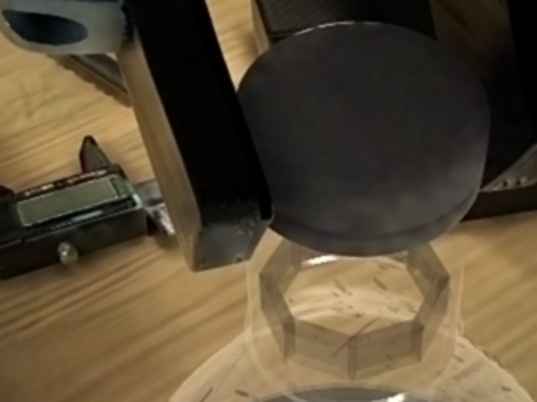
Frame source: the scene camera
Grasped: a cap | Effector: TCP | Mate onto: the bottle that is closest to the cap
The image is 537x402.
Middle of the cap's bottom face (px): (356, 165)
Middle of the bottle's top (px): (353, 275)
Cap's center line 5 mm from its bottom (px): (359, 130)
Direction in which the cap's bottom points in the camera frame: [0.03, 0.58, 0.81]
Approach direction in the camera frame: [0.06, 0.67, 0.74]
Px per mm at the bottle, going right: 9.0
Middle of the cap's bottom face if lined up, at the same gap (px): (355, 193)
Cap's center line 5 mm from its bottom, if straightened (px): (357, 127)
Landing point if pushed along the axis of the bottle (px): (354, 246)
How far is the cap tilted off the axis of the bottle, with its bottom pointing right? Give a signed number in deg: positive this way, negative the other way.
-2
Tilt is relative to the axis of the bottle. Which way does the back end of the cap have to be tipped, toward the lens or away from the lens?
Away from the lens
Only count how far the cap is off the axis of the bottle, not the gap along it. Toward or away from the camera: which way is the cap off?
Away from the camera
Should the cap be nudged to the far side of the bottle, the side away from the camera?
No
